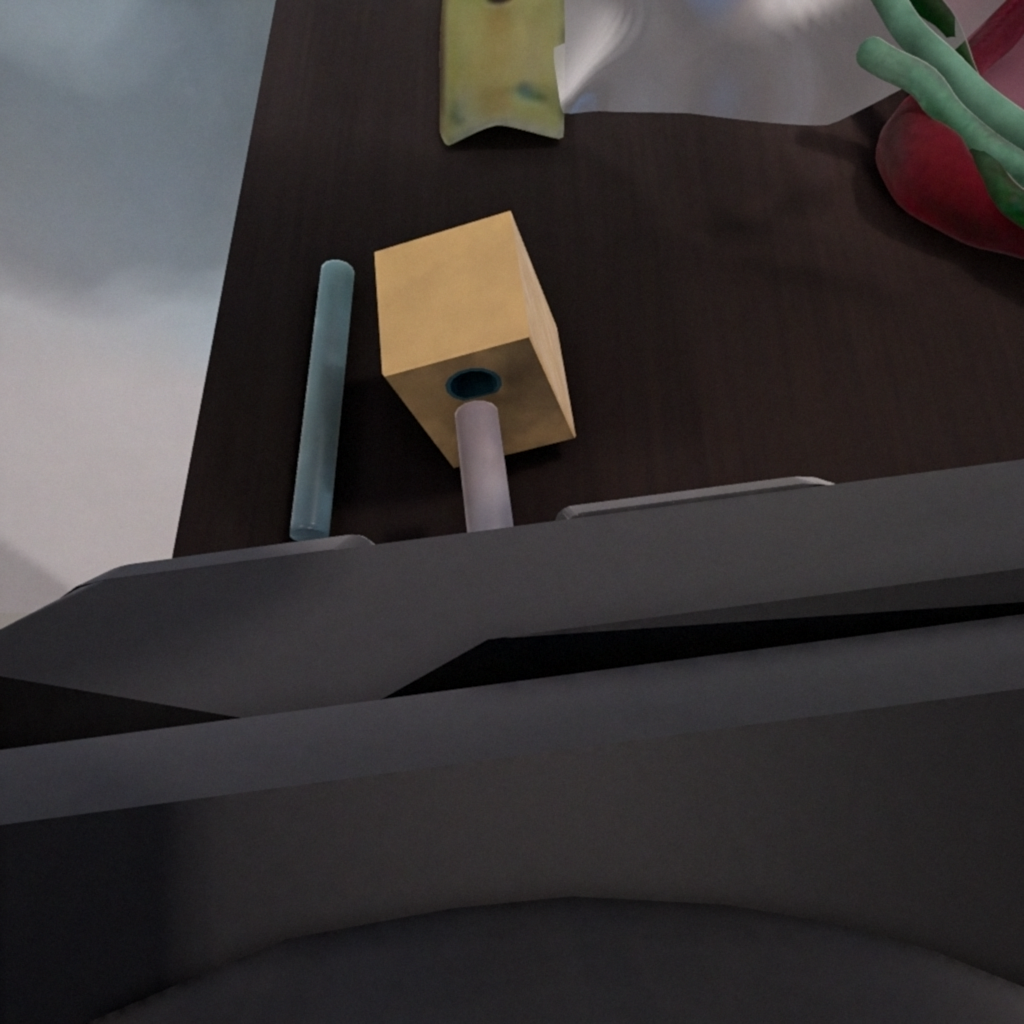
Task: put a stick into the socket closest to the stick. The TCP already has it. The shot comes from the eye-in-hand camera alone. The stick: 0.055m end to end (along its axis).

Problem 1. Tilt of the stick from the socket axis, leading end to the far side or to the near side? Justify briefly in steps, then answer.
If it were straight, the stick would be seen about 58° from end-on
It's seen about 54° from end-on
Its tail end leans 58 - 54 = 4° to the near side, so its leading end points to the far side
So: Far side

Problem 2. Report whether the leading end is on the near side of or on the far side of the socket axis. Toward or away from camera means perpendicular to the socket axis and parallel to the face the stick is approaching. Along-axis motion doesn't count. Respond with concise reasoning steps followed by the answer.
Leading end at [476, 413], socket at [473, 385]
Gap along the axis ≈ 7.2 mm
Pushed straight in, it lands at [472, 379]
Its miss has a component of 5.2 px to the near side
Scale that way ≈ 3.17 px/mm
Offset = 5.2 / 3.17 = 1.6 mm
So: Near side

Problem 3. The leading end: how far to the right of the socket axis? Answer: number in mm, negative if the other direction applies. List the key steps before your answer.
Leading end at [476, 413], socket at [473, 385]
Gap along the axis ≈ 7.2 mm
Pushed straight in, it lands at [472, 379]
Its miss has a component of 0.7 px left
Scale that way ≈ 5.54 px/mm
Offset = 0.7 / 5.54 = 0.1 mm
So: -0.1

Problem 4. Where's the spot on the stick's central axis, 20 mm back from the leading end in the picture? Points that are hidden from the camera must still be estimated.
[488, 512]

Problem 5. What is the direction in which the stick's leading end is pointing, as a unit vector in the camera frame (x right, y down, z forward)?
[-0.12, -0.87, 0.48]

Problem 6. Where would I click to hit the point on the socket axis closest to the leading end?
[477, 418]

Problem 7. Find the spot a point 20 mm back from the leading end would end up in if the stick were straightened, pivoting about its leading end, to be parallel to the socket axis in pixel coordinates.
[488, 515]
